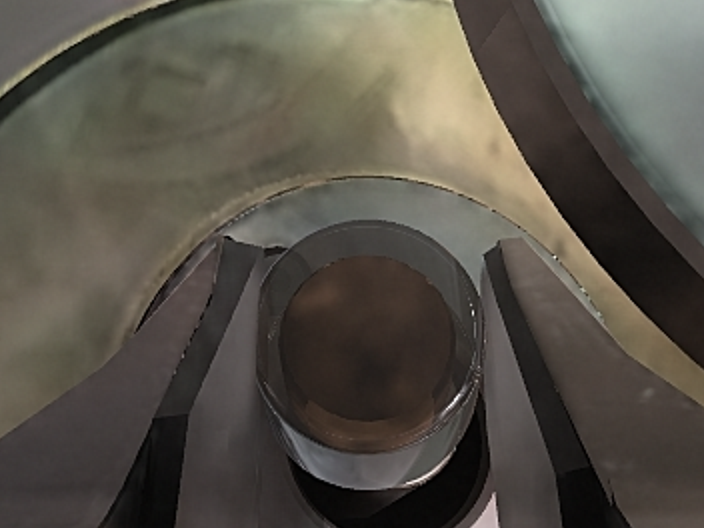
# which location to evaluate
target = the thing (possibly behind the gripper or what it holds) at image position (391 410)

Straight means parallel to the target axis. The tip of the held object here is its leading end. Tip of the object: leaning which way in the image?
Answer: Right

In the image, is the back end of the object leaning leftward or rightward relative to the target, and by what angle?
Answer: Leftward, 14°

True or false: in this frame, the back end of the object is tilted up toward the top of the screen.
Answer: True

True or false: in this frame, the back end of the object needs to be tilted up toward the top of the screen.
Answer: False

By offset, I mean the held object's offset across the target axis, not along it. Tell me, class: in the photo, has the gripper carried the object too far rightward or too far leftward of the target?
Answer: It has carried it too far leftward.

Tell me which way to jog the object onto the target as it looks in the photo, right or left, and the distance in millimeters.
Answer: Right, 6.9 millimeters
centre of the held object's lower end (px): (368, 376)
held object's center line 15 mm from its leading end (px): (367, 334)
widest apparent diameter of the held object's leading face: 221 px
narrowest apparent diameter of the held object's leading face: 218 px
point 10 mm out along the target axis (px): (412, 392)
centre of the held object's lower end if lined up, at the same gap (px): (427, 379)
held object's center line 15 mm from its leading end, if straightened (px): (401, 343)
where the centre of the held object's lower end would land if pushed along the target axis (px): (337, 406)
